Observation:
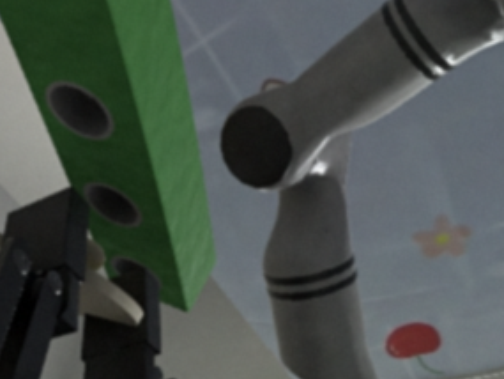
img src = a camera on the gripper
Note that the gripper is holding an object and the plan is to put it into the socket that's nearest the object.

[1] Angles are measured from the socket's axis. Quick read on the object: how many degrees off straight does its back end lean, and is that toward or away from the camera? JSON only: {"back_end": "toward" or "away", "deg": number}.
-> {"back_end": "away", "deg": 4}

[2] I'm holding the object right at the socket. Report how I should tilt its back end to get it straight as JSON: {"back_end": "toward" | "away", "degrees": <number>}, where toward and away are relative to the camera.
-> {"back_end": "toward", "degrees": 4}

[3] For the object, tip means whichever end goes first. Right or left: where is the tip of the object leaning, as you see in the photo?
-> left

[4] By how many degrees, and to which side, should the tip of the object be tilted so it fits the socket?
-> 4° to the right
